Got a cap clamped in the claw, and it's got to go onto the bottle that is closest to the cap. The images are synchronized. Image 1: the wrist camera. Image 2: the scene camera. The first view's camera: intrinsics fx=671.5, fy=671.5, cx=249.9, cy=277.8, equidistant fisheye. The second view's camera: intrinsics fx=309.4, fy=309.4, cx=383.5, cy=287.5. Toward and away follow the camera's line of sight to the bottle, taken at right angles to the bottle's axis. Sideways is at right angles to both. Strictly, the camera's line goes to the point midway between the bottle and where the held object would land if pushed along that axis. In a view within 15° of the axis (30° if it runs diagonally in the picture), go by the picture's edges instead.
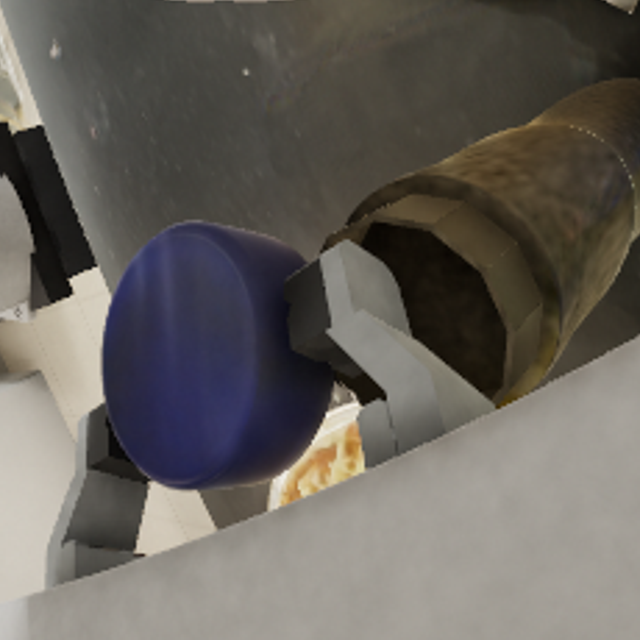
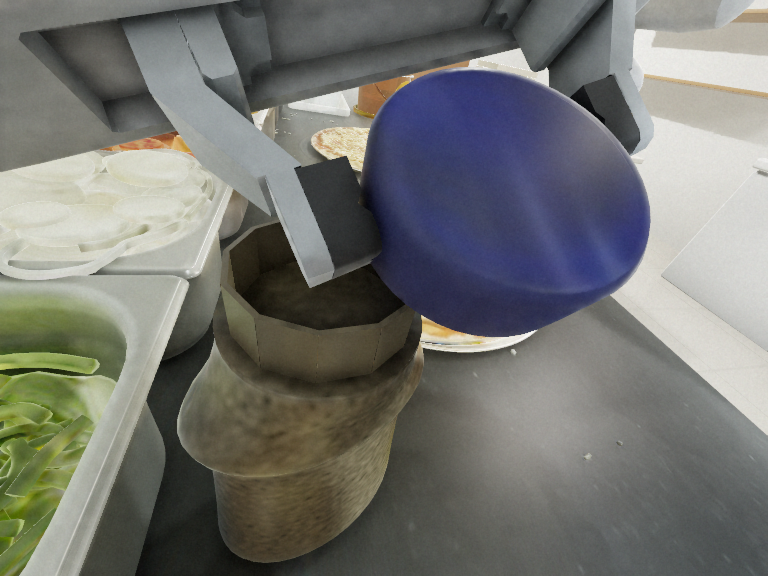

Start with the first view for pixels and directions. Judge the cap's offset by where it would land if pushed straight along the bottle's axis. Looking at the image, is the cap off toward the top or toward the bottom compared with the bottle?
It's off toward the top of the image.
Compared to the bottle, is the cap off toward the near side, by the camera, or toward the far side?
Toward the far side, 30.3 mm.
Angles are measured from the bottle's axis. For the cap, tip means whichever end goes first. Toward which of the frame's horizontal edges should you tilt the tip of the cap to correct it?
Toward the top edge
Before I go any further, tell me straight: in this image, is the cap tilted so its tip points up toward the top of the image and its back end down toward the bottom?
No
